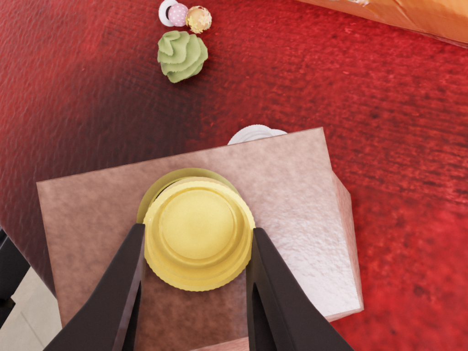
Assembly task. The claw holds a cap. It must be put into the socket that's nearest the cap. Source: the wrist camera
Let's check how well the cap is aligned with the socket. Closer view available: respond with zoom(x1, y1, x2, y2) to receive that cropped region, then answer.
zoom(80, 130, 280, 330)
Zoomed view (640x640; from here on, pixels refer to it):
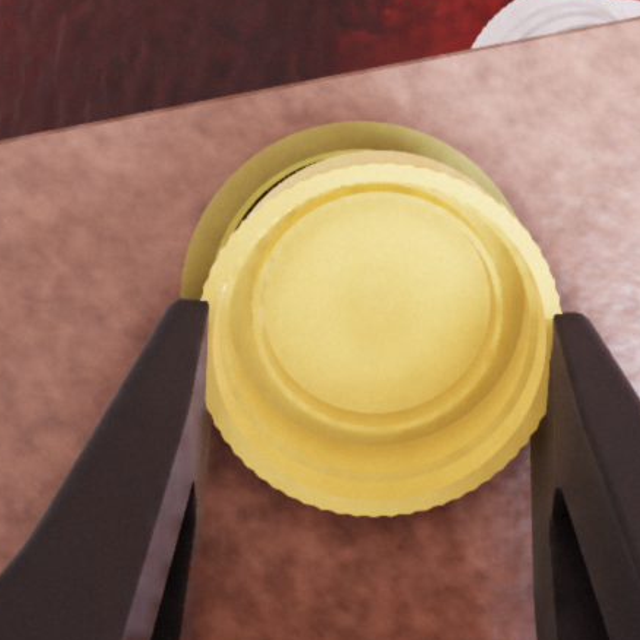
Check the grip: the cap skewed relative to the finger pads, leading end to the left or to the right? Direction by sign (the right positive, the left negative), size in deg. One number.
+0.2
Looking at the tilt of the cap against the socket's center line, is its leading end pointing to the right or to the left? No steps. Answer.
left
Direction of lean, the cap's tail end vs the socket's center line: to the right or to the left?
right
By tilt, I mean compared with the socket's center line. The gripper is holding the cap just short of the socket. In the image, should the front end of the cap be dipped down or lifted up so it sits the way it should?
down
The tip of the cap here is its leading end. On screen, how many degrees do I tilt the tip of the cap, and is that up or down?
14.4°, down
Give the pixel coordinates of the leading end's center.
(377, 301)
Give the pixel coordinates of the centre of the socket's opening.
(359, 297)
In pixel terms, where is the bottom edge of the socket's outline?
(358, 447)
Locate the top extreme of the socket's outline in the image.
(360, 149)
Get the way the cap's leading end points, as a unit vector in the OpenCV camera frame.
[-0.11, -0.17, 0.98]
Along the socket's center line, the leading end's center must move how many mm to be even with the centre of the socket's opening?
Unclear from nearly end-on: about 14 to 30 mm. A side view would help.
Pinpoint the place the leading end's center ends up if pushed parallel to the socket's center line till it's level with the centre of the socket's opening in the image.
(377, 295)
